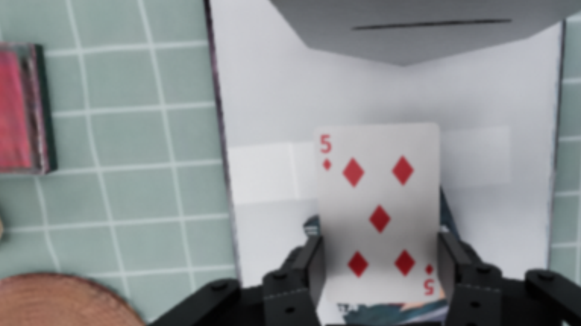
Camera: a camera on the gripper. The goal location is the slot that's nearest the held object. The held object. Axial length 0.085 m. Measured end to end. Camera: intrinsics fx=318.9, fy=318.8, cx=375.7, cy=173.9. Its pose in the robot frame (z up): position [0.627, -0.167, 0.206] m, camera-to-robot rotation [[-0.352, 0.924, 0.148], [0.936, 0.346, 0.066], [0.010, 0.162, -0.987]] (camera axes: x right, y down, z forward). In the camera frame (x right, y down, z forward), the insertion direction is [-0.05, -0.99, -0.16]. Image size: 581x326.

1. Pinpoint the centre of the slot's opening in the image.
(432, 24)

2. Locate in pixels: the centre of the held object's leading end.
(376, 124)

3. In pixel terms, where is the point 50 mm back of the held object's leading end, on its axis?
(380, 233)

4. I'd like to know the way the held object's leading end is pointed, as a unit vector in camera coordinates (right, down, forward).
[-0.03, -0.98, -0.18]

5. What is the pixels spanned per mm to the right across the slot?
2.8

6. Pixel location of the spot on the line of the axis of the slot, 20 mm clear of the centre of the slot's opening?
(433, 81)

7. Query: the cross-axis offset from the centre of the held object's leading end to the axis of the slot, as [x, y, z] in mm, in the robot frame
[-8.6, 19.7, 19.1]

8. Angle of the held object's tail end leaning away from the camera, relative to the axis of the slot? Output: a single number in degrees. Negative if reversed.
1.2

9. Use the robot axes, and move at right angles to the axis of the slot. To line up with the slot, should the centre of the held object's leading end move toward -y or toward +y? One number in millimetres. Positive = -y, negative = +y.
-19.7

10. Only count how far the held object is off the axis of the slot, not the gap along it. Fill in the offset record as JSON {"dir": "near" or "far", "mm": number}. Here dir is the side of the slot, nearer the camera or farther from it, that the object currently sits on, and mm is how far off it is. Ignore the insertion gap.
{"dir": "far", "mm": 17.0}

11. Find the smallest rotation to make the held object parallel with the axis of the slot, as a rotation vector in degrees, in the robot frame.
[1, -1, 1]

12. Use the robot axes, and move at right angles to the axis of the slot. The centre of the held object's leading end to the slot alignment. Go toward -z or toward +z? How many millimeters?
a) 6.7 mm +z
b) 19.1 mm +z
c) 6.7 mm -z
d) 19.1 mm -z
b

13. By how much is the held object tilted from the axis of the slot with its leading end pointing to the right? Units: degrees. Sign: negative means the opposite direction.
1.0

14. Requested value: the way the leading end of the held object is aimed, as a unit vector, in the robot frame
[-0.92, -0.38, 0.02]
